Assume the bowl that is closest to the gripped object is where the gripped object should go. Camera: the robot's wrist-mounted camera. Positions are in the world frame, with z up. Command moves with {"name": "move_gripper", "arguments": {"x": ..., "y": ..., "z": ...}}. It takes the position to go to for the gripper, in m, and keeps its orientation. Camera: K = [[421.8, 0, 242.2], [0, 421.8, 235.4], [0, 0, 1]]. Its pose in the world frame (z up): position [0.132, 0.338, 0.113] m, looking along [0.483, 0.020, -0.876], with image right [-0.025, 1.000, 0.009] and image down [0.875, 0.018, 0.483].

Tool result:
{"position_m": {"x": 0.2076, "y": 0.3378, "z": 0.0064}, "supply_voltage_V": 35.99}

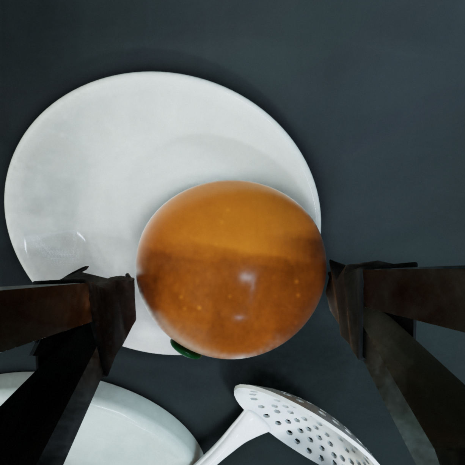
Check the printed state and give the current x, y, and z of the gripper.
{"x": 0.2076, "y": 0.3378, "z": 0.0064}
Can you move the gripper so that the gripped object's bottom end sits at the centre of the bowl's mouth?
{"name": "move_gripper", "arguments": {"x": 0.2018, "y": 0.3165, "z": -0.0022}}
